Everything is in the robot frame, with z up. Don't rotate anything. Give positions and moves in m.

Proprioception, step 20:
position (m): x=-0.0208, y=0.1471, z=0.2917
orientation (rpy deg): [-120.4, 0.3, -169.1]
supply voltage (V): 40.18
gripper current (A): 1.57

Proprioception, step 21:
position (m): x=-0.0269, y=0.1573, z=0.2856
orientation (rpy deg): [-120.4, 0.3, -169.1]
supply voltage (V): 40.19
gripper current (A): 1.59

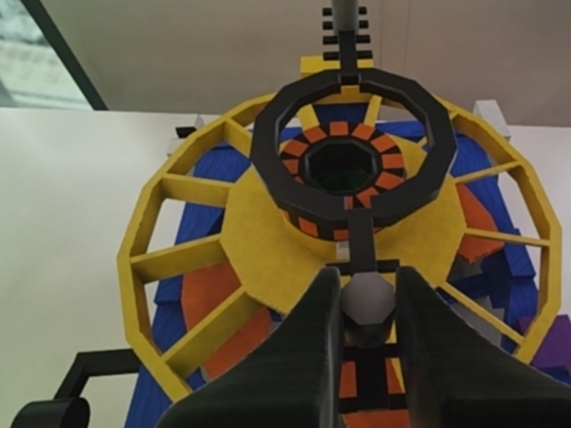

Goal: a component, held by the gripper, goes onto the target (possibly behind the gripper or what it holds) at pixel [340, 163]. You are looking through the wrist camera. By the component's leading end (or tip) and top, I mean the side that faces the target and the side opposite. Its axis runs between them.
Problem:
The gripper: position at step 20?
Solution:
x=-0.0208, y=0.1471, z=0.2917
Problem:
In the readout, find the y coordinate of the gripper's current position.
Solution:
0.1573 m
